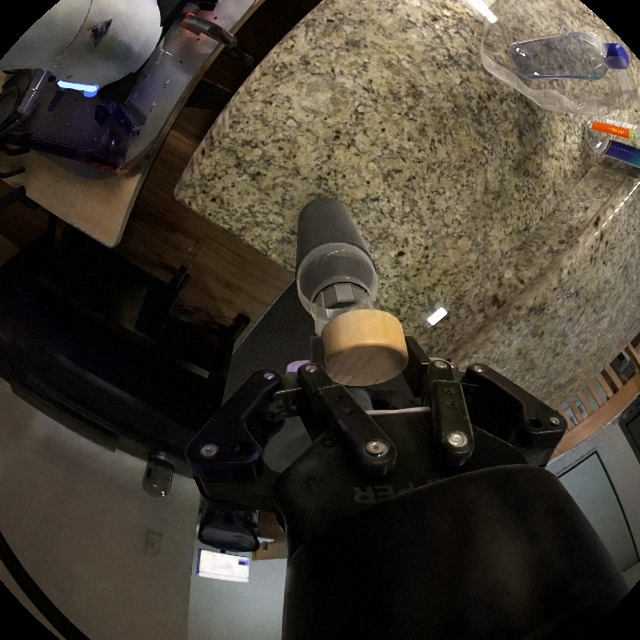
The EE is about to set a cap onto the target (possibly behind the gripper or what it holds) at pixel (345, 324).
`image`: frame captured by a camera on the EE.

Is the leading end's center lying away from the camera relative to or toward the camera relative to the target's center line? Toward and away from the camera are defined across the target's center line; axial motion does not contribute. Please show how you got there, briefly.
Leading end at [361, 334], target at [345, 324]
Gap along the axis ≈ 23.8 mm
Pushed straight on, it lands at [355, 311]
Its miss has a component of 10.4 px toward the camera
Scale that way ≈ 1.16 px/mm
Offset = 10.4 / 1.16 = 9.0 mm
Final answer: toward

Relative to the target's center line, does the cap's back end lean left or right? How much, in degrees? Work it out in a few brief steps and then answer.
Leading end at [361, 334]
20 mm back along its center line: [365, 363]
If it were straight, that would be at [367, 358]
The difference has a component of 3.1 px left
At about 1.79 px/mm, that's 3.1 / 1.79 = 1.7 mm
Its back end leans asin(1.7 / 20) = 5° that way, so its leading end points right
Final answer: left, 5°

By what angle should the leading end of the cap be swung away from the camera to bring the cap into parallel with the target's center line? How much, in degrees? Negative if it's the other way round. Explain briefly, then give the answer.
If it were straight, the cap would be seen about 42° from end-on
It's seen about 55° from end-on
Its back end leans 55 - 42 = 13° away from the camera, so its leading end points toward the camera
Final answer: 13
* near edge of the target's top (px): [339, 299]
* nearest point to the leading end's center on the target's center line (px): [350, 348]
